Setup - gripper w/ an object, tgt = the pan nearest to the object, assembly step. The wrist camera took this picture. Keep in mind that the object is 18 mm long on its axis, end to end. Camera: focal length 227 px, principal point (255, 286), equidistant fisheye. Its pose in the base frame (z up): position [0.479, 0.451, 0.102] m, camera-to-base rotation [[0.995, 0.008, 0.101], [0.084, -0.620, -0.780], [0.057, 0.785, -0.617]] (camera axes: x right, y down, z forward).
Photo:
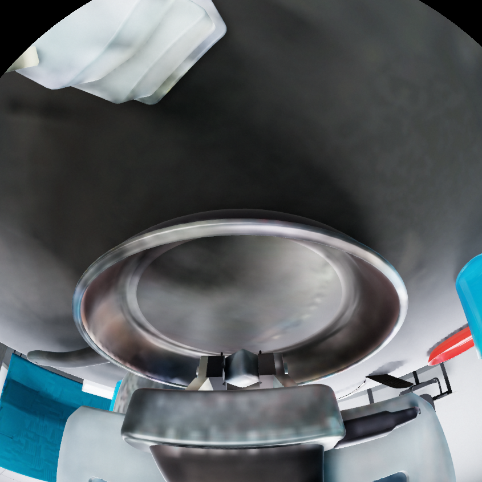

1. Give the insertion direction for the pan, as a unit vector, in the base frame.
[0.00, 0.00, -1.00]

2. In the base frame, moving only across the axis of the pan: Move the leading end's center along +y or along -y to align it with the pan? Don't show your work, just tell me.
-y

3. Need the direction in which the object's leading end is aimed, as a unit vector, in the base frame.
[0.02, -0.15, -0.99]

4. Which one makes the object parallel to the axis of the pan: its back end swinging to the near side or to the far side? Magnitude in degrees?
8.9° to the far side

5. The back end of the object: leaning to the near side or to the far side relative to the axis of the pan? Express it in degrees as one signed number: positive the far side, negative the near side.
-8.9

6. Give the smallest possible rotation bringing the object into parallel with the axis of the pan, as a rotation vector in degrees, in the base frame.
[9, 1, 0]

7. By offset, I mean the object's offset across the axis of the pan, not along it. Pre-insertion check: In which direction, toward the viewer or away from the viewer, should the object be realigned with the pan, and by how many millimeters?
Away from the viewer, 19 mm

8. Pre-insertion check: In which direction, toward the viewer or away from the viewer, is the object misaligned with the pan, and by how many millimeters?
Toward the viewer, 19 mm

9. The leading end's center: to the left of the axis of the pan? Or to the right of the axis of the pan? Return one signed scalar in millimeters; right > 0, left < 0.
1
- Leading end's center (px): (242, 356)
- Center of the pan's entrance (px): (241, 360)
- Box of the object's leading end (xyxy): [223, 346, 261, 364]
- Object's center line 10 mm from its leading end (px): (242, 370)
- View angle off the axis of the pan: 70.4°
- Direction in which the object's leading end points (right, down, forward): [-0.05, -0.68, 0.73]
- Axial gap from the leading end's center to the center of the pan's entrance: 4 mm
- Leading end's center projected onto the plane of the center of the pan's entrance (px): (242, 350)
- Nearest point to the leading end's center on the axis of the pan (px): (241, 365)
